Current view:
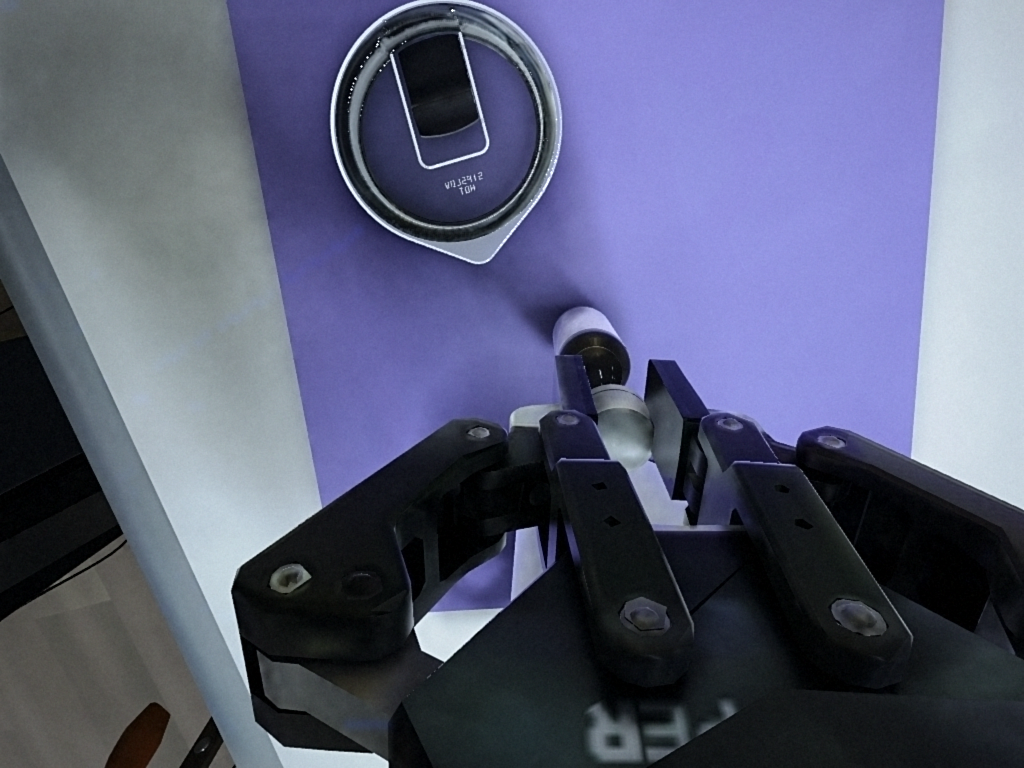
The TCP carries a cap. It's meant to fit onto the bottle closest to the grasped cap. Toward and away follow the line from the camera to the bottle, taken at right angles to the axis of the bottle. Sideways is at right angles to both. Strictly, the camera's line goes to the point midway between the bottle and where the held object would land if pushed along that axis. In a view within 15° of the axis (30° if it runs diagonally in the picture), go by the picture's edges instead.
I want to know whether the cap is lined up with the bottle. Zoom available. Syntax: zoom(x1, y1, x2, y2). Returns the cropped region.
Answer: zoom(510, 310, 680, 480)
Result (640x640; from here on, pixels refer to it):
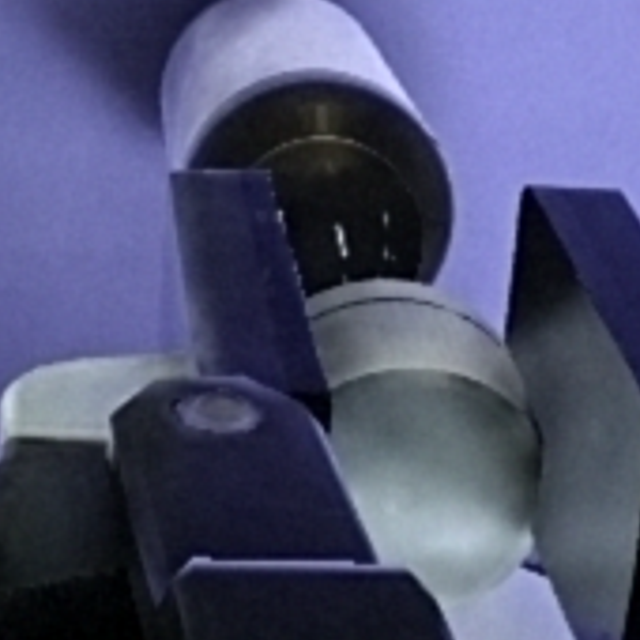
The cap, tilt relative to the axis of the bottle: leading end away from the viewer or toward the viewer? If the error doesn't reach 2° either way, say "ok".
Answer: toward
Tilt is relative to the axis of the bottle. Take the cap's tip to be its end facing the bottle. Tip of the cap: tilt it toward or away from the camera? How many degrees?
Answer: Away, 11°
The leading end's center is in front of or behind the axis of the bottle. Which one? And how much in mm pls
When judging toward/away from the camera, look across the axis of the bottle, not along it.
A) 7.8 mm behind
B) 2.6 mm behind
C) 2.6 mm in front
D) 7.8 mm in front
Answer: A
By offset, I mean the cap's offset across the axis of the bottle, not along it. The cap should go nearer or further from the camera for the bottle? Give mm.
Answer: Nearer, 7.8 mm.
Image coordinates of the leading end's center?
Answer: (373, 408)
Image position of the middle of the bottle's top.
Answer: (325, 243)
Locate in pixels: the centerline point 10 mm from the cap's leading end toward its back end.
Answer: (394, 475)
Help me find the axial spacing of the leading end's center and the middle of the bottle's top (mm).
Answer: 20.5
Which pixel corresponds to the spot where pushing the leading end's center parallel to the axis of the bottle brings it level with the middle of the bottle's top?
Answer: (347, 331)
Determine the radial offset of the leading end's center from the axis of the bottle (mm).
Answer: 7.8
